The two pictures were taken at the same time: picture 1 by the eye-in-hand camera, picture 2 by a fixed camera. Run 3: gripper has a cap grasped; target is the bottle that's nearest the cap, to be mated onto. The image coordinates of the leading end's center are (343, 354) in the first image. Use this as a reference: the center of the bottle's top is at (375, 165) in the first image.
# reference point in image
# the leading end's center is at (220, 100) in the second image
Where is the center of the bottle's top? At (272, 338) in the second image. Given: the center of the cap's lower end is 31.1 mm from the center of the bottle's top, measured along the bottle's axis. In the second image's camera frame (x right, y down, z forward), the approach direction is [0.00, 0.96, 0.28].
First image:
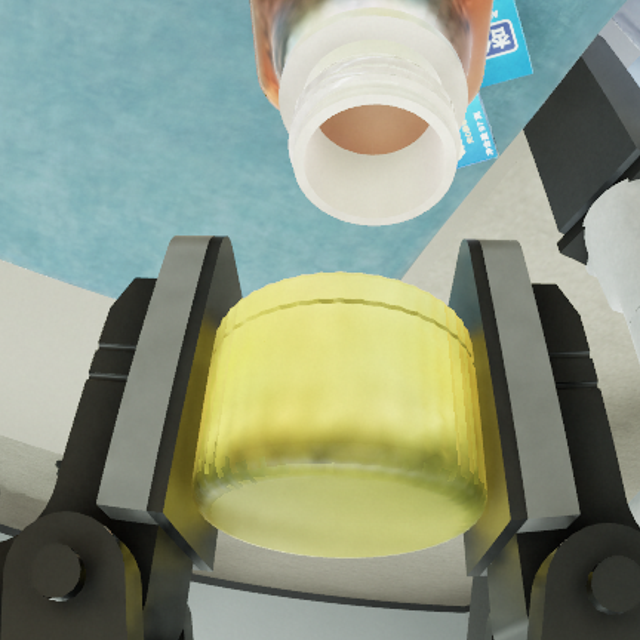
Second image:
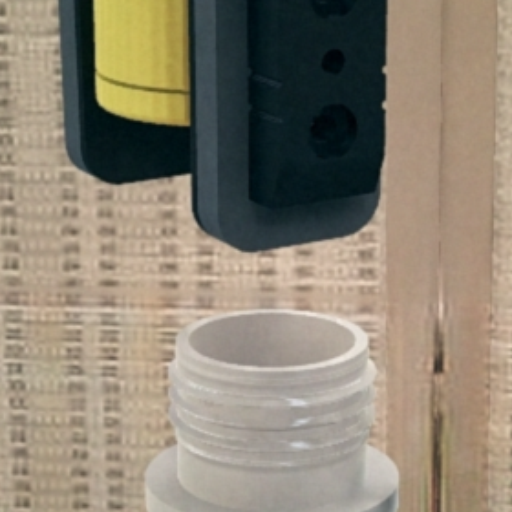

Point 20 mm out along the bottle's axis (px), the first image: (376, 260)
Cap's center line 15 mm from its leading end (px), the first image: (339, 469)
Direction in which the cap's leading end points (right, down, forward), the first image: [0.01, -0.75, 0.66]
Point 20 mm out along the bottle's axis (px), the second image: (271, 188)
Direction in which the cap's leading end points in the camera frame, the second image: [0.01, 0.96, 0.29]
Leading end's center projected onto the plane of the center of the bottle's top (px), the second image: (222, 336)
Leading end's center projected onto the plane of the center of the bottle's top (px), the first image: (348, 190)

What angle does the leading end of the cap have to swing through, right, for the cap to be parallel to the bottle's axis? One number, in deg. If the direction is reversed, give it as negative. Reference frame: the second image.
0

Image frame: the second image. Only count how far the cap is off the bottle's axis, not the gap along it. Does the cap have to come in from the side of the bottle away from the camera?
Yes

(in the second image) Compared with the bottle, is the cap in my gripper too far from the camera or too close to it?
It's too far from the camera.

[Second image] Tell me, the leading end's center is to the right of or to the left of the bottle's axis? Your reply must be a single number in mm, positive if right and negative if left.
-6

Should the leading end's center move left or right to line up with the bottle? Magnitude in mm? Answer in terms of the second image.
6 mm right

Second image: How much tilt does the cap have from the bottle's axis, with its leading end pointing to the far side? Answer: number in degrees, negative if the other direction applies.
0
